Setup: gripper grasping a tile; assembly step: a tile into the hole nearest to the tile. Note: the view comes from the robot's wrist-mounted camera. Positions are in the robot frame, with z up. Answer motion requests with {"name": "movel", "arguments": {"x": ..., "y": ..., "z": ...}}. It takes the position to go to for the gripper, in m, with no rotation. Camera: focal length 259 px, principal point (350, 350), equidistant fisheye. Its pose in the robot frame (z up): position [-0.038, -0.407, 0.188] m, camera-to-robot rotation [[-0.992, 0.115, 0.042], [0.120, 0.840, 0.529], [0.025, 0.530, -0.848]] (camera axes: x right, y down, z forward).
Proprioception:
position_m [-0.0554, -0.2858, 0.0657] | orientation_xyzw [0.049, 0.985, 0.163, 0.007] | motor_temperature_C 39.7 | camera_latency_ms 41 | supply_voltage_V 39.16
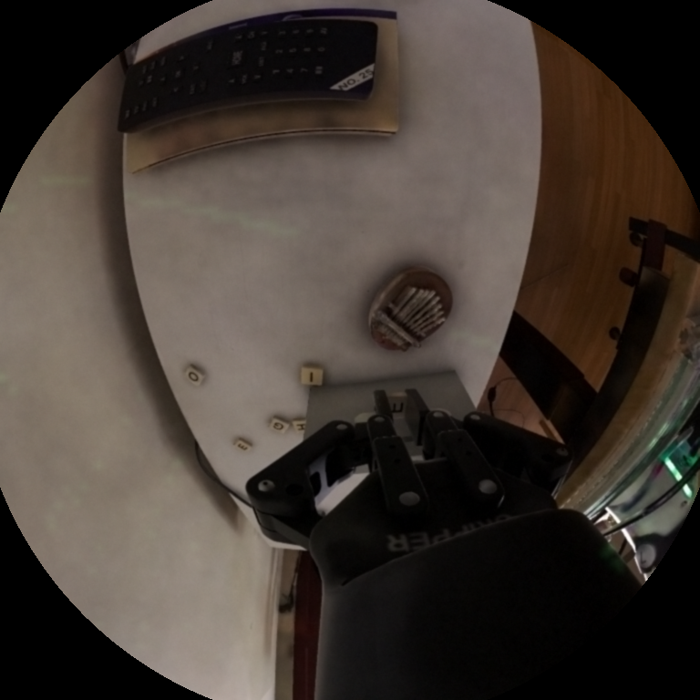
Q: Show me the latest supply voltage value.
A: 39.16 V
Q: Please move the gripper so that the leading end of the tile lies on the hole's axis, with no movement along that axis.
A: {"name": "movel", "arguments": {"x": -0.0665, "y": -0.2858, "z": 0.0679}}
